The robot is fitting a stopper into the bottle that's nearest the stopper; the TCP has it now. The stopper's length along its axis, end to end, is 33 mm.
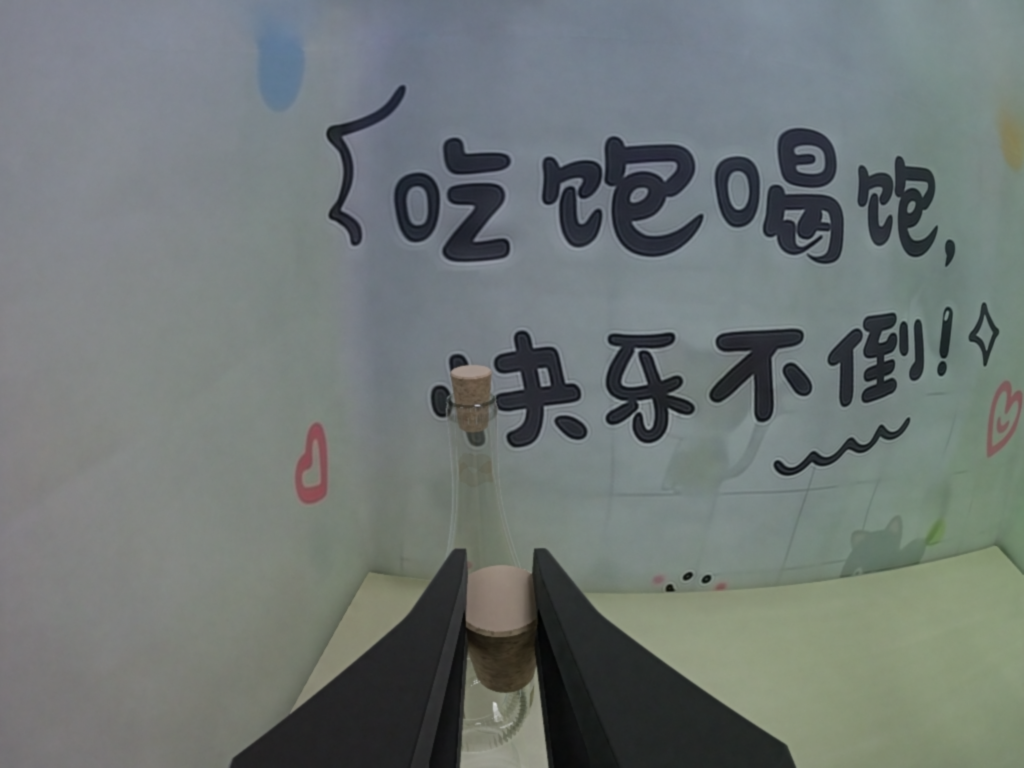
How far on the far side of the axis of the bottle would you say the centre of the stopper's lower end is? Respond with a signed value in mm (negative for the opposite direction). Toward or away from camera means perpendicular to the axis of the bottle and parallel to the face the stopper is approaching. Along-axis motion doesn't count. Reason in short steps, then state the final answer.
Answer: Leading end at (505, 669), bottle at (469, 686)
Gap along the axis ≈ 1.4 mm
Pushed straight in, it lands at (505, 672)
Its miss has a component of 10.8 px away from the camera
Scale that way ≈ 2.78 px/mm
Offset = 10.8 / 2.78 = 3.9 mm
=> 3.9
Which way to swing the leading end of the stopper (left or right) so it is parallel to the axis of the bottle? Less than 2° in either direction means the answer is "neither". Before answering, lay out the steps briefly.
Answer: Leading end at (505, 669)
30 mm back along its center line: (501, 605)
If it were straight, that would be at (502, 600)
The difference has a component of 1.8 px left
At about 4.19 px/mm, that's 1.8 / 4.19 = 0.4 mm
Its back end leans asin(0.4 / 30) = 1° that way, so its leading end points right
=> neither
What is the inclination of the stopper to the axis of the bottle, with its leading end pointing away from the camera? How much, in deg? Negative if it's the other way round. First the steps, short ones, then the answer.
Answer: If it were straight, the stopper would be seen about 35° from end-on
It's seen about 32° from end-on
Its back end leans 35 - 32 = 3° toward the camera, so its leading end points away from the camera
=> 3
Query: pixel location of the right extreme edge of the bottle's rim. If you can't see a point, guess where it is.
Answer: (509, 682)
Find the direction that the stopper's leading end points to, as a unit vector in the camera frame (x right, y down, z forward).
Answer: [0.02, 0.92, 0.38]
